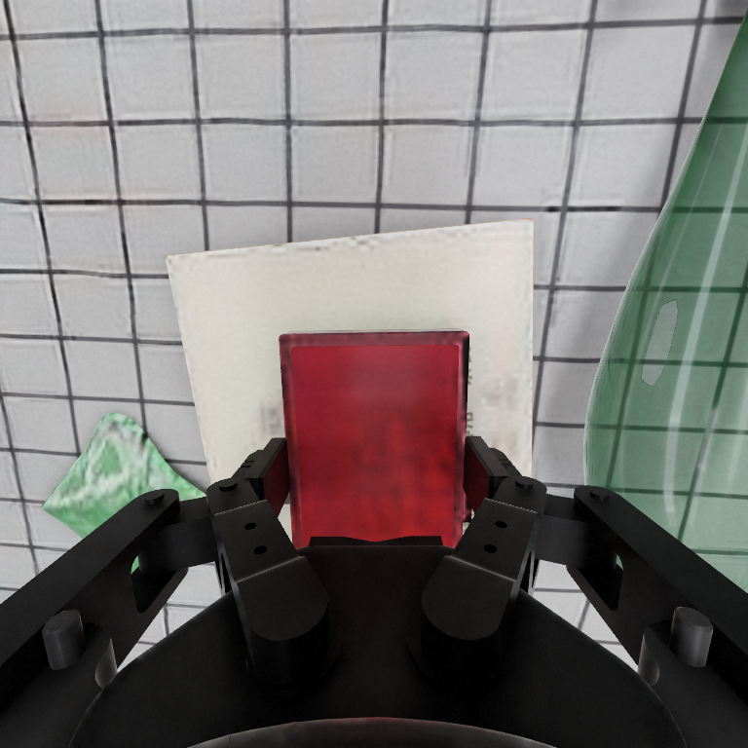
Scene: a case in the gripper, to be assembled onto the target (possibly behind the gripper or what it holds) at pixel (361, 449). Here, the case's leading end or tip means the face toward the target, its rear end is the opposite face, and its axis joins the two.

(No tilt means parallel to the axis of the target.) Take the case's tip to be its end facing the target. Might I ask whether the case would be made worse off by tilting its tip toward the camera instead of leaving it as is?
No
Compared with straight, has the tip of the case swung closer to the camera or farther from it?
farther
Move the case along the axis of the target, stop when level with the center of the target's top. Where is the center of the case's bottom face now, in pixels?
(379, 447)
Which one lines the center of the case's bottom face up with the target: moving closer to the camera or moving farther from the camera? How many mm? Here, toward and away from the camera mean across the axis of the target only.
farther, 3 mm
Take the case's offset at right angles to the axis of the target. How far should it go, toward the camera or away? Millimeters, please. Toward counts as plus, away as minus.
-3 mm
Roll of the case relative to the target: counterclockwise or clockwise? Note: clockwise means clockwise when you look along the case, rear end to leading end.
clockwise
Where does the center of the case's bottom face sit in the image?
(376, 465)
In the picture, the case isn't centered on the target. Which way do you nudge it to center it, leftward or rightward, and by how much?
Leftward, 9 mm
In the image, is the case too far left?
No
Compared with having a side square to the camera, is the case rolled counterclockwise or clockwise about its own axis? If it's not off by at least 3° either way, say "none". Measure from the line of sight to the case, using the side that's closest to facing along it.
none
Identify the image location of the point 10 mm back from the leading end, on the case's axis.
(376, 476)
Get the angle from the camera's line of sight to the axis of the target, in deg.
25°
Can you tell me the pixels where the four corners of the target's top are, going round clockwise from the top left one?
(161, 254), (535, 214), (531, 615), (236, 617)
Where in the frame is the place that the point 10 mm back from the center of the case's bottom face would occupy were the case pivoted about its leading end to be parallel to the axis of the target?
(374, 476)
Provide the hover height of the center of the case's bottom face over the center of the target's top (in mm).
19 mm
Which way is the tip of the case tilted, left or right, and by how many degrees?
Left, 4 degrees
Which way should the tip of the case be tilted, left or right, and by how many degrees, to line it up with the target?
Right, 4 degrees
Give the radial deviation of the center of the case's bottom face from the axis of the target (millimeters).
9 mm
